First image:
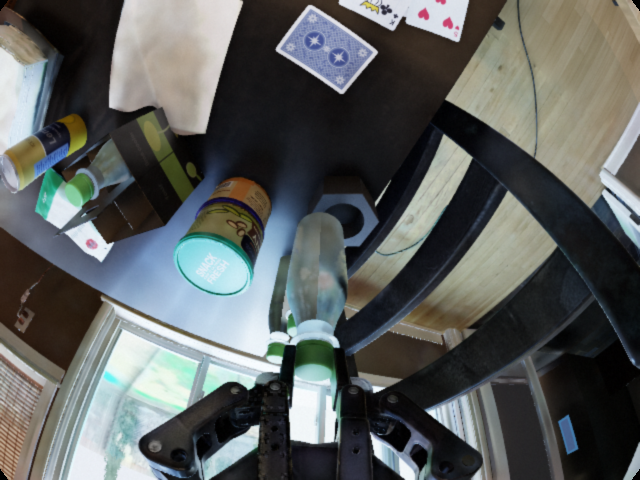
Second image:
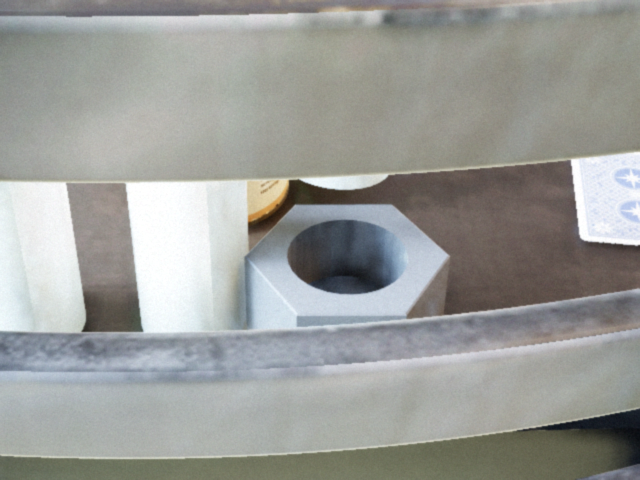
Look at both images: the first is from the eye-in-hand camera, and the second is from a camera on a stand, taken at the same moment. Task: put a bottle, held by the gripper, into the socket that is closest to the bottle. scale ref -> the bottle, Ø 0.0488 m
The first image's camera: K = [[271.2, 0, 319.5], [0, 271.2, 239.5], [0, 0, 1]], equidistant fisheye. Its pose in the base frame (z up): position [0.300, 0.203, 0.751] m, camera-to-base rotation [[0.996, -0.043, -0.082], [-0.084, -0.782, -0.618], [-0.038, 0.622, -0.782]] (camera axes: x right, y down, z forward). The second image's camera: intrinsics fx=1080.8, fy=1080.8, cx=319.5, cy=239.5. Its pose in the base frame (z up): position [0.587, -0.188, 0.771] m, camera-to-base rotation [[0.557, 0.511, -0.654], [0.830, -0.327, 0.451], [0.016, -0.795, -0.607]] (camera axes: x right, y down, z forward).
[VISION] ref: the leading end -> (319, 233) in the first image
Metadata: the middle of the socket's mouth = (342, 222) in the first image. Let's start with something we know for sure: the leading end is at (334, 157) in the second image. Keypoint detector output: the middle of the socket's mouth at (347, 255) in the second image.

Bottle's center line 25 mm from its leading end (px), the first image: (319, 246)
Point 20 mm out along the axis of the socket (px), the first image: (343, 232)
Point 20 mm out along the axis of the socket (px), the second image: (349, 216)
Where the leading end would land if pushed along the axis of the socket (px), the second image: (332, 218)
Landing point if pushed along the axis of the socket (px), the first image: (320, 216)
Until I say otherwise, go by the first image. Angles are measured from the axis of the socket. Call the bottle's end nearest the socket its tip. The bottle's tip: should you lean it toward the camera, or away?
toward
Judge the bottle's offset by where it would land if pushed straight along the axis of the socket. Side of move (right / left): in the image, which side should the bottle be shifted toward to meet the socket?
Right
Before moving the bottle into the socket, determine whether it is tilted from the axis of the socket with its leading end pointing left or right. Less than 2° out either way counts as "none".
none
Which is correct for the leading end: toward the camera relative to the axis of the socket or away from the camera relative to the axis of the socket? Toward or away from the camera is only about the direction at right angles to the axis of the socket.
Toward
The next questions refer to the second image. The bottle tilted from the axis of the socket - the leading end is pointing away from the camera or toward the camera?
Toward
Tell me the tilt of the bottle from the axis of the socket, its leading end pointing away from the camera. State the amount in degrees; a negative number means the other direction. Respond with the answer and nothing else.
-3
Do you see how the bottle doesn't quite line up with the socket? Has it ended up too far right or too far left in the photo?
It's ended up too far left.
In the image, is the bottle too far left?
Yes
